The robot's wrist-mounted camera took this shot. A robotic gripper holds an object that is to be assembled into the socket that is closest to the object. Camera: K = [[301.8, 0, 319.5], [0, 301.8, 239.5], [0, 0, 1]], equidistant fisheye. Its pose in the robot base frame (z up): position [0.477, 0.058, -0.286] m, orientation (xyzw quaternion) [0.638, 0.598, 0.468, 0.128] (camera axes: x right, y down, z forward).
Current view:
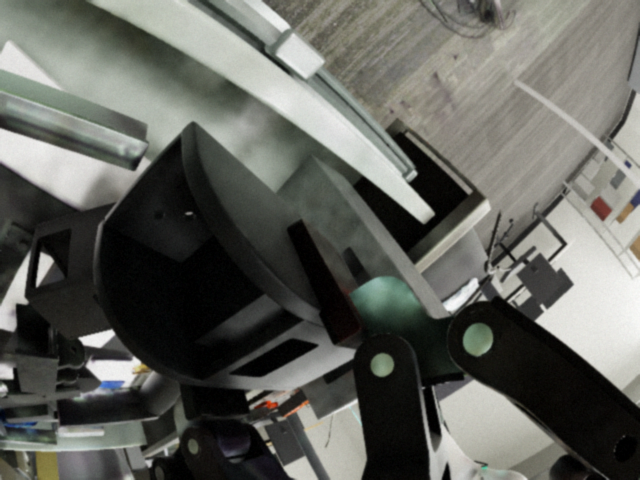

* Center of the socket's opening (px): [338, 317]
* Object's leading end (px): [315, 319]
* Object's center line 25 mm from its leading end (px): [280, 305]
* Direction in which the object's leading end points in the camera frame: [0.47, 0.41, 0.78]
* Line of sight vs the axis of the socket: 32.9 degrees
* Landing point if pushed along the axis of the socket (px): [340, 319]
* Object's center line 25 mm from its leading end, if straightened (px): [271, 318]
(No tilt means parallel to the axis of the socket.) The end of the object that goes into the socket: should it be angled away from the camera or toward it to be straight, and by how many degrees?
Toward the camera, 7.9°
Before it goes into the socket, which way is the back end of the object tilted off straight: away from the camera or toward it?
The back end is tilted 7.9° toward the camera.
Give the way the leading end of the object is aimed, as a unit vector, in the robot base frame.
[0.78, 0.62, 0.09]
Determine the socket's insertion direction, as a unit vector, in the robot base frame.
[0.62, 0.78, 0.00]
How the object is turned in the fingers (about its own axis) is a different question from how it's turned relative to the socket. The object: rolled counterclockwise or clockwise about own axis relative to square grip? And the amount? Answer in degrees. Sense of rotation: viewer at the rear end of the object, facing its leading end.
0.3 degrees clockwise
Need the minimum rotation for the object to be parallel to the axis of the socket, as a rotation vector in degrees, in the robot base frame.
[-4, 3, 13]
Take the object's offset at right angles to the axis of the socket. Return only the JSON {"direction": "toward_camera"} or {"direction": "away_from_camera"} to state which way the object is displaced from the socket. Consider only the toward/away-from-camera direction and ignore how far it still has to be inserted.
{"direction": "toward_camera"}
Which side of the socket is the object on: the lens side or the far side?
the lens side
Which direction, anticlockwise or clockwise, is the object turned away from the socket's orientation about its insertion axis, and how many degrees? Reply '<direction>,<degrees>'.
clockwise,2.2
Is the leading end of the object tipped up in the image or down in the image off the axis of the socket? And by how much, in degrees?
11.2 degrees down
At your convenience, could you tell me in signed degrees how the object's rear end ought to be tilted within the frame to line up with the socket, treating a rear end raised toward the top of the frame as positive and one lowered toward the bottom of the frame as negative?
-11.2°
